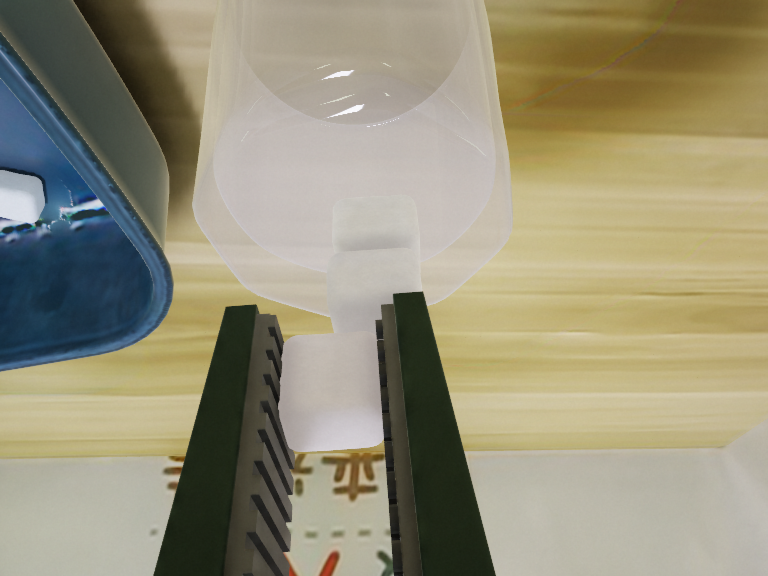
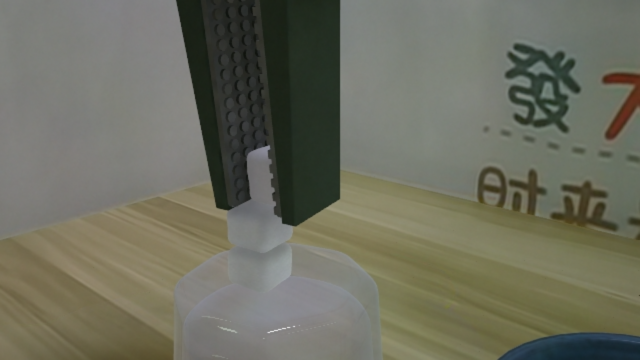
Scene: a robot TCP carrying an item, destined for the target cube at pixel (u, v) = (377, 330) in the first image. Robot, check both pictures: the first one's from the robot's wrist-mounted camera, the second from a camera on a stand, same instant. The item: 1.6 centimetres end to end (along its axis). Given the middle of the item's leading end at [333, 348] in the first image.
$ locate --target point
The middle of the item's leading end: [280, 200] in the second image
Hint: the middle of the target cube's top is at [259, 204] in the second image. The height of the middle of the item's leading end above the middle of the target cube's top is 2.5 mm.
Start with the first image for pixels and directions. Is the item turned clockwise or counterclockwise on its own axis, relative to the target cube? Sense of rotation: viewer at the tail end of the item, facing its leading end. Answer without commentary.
Clockwise
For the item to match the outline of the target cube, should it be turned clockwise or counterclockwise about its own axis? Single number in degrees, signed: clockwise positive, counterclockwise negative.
-3
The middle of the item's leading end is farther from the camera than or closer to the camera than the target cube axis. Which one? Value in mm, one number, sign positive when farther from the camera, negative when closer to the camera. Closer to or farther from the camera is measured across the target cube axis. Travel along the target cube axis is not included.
2
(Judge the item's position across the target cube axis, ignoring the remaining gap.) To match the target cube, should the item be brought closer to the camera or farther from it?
Closer
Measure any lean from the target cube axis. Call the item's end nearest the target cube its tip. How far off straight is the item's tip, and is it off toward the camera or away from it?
3°, away from the camera
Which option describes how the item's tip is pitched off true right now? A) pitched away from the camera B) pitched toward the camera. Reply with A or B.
A
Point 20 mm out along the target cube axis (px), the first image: [383, 442]
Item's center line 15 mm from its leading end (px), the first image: [334, 429]
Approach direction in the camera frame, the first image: [-0.05, -0.78, 0.62]
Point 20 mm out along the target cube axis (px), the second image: [256, 143]
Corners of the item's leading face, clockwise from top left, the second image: [248, 202], [274, 190], [312, 199], [286, 212]
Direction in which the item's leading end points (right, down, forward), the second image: [0.06, 0.94, 0.32]
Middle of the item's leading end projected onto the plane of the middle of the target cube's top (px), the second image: [280, 208]
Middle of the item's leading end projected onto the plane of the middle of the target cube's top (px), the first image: [333, 336]
